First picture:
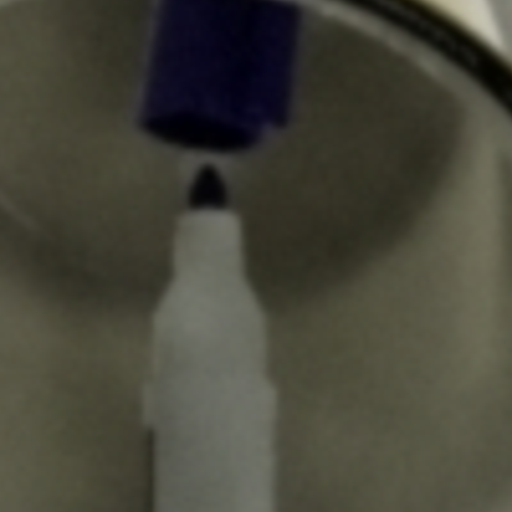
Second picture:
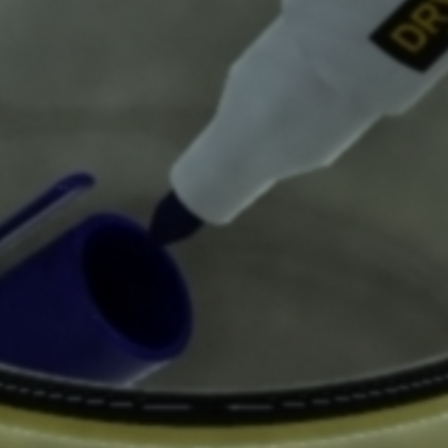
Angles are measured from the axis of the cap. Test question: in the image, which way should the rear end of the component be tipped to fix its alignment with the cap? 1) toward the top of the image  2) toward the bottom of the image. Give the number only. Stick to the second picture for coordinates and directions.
2
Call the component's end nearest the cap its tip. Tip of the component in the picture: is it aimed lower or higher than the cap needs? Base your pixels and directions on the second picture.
lower
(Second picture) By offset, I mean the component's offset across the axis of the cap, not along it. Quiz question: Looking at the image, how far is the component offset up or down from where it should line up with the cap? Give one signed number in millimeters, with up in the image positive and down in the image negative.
+2.6 mm
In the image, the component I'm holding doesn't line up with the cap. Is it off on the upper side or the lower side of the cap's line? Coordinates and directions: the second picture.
upper
